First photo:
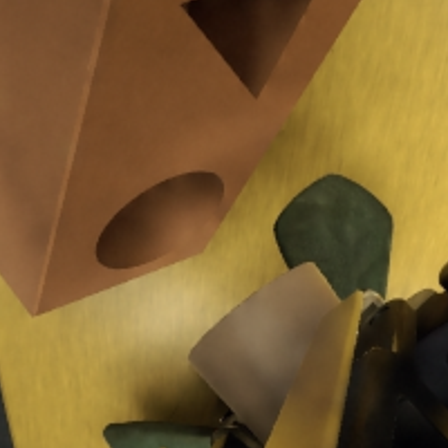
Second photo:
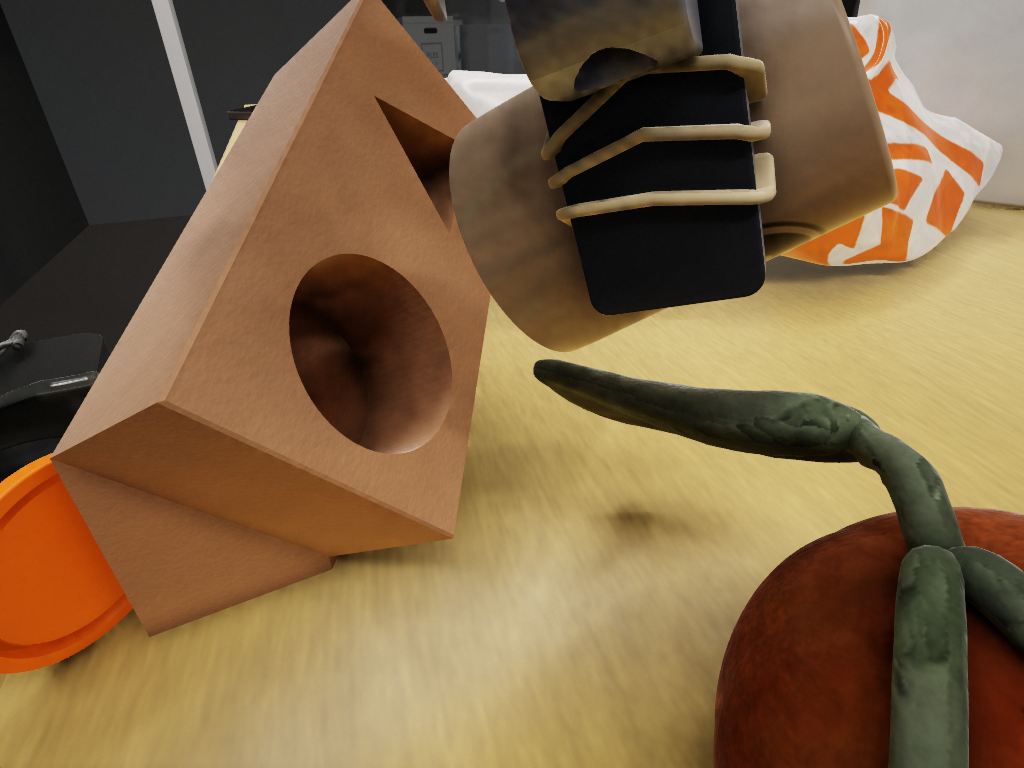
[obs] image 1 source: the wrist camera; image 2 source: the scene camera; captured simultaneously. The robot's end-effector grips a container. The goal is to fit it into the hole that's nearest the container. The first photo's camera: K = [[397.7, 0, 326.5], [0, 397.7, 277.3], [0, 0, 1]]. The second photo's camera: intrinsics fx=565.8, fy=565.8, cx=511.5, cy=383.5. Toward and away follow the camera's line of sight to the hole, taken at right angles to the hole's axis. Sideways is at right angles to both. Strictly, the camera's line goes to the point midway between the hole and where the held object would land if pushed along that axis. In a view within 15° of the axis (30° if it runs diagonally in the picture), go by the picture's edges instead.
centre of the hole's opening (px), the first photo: [165, 222]
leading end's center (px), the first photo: [254, 311]
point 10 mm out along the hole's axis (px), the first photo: [184, 246]
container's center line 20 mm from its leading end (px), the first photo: [296, 365]
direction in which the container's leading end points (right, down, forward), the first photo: [-0.63, -0.77, 0.11]
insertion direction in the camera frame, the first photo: [-0.65, -0.76, 0.09]
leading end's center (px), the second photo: [532, 237]
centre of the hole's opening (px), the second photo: [382, 351]
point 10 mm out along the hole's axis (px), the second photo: [413, 338]
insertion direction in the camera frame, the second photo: [-0.80, 0.26, 0.54]
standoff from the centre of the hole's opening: 42.1 mm
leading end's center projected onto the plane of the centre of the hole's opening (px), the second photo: [381, 311]
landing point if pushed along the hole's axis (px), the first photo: [167, 205]

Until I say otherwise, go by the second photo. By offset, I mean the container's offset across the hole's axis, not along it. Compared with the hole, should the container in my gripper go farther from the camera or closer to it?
It should go closer to the camera.

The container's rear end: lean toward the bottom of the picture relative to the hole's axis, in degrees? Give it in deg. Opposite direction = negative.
-1
